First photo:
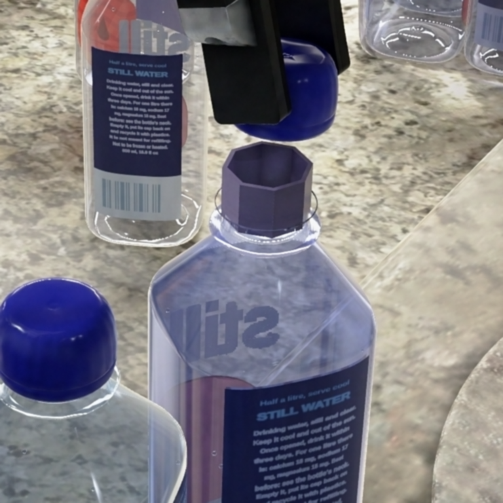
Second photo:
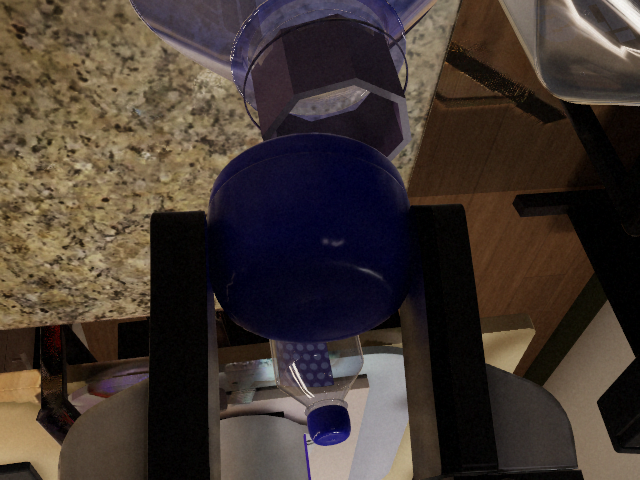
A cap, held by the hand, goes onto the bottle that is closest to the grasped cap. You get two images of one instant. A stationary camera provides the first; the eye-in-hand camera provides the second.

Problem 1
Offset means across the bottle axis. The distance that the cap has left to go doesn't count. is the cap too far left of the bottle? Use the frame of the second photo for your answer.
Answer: yes

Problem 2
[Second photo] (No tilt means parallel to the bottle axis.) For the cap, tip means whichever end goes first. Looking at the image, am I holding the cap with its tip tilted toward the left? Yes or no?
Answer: No

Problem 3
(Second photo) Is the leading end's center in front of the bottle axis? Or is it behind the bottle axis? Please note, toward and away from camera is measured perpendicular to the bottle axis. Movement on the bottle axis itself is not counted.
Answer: In front

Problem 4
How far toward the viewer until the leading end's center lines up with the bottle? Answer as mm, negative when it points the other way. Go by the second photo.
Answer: -1.2

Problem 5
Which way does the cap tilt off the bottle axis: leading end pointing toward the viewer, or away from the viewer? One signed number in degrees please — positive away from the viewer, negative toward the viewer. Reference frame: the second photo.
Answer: -0.2
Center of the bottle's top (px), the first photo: (267, 165)
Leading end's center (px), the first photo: (280, 119)
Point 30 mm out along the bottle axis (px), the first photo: (271, 75)
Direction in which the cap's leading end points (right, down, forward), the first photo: [-0.06, 0.87, 0.50]
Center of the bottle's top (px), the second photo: (338, 138)
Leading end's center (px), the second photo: (307, 195)
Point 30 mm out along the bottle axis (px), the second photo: (375, 282)
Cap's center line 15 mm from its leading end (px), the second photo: (312, 273)
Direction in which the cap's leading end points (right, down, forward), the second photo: [-0.06, -0.81, 0.58]
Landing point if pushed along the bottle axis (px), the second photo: (296, 143)
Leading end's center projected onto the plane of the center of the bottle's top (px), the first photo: (278, 153)
